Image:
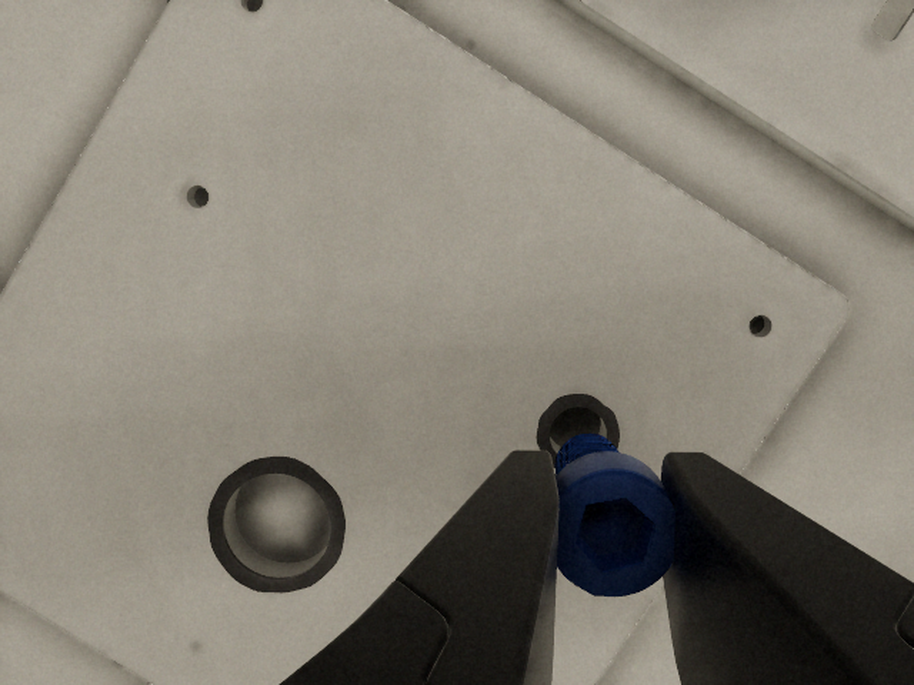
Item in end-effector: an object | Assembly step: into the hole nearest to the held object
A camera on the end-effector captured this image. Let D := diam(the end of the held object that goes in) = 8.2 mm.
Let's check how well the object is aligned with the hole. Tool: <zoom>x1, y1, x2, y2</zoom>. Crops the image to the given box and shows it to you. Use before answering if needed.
<zoom>490, 350, 770, 630</zoom>
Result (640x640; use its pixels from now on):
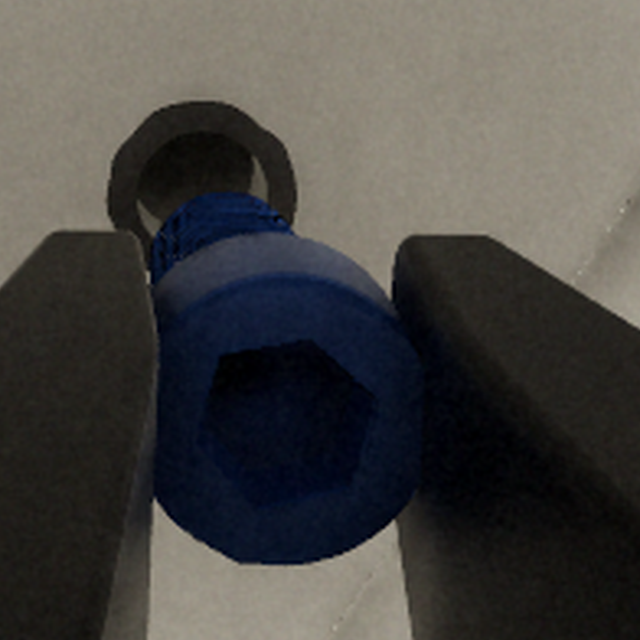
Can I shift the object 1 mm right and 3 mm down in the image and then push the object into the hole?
Yes. It's already straight, so go ahead.
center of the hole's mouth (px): (202, 196)
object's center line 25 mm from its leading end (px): (274, 397)
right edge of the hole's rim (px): (268, 196)
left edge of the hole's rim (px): (136, 195)
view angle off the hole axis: 12.5°
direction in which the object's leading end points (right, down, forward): [0.03, -0.12, 0.99]
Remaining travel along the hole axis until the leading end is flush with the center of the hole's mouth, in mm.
Can't tell exactly from nearly end-on: about 28 to 46 mm. A side view would help.
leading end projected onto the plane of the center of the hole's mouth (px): (180, 147)
